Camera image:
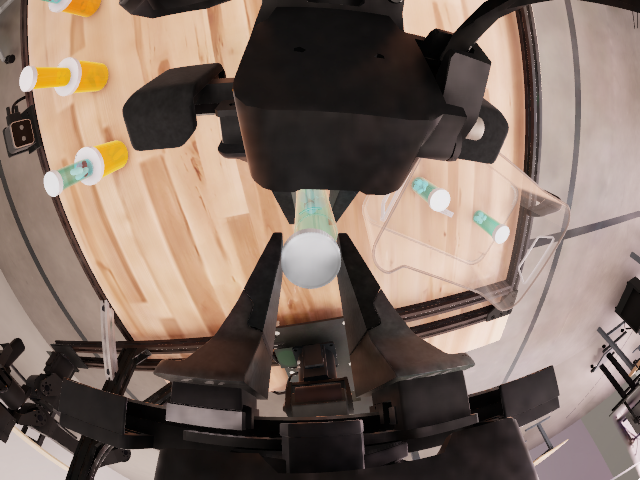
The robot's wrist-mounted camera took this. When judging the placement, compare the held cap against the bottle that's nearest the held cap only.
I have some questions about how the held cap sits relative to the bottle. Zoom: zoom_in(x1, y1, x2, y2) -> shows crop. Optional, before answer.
zoom_in(240, 190, 370, 320)
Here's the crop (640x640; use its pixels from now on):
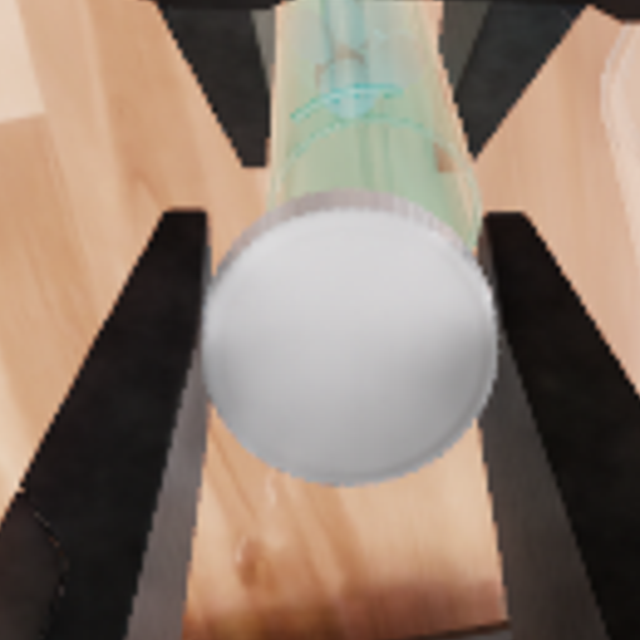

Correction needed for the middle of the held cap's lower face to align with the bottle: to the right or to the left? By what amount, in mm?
4 mm right

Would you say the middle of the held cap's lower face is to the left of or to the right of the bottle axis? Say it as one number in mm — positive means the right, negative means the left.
-4

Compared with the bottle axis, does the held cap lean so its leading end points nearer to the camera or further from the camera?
Further

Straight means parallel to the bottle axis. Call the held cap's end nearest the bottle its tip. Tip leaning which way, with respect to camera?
Away from the camera.

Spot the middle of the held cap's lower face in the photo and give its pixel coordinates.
[347, 327]

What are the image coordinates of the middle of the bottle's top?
[374, 217]

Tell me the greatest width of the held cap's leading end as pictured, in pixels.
290

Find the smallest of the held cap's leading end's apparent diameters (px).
271

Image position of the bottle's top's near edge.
[363, 116]

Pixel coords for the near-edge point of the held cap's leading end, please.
[331, 187]

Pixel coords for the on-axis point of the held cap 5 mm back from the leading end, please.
[349, 347]

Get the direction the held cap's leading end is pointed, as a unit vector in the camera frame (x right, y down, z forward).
[-0.06, -0.29, 0.96]

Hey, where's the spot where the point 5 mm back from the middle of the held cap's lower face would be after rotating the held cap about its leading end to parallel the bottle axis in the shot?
[350, 356]

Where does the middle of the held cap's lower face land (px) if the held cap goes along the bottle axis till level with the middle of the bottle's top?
[338, 219]
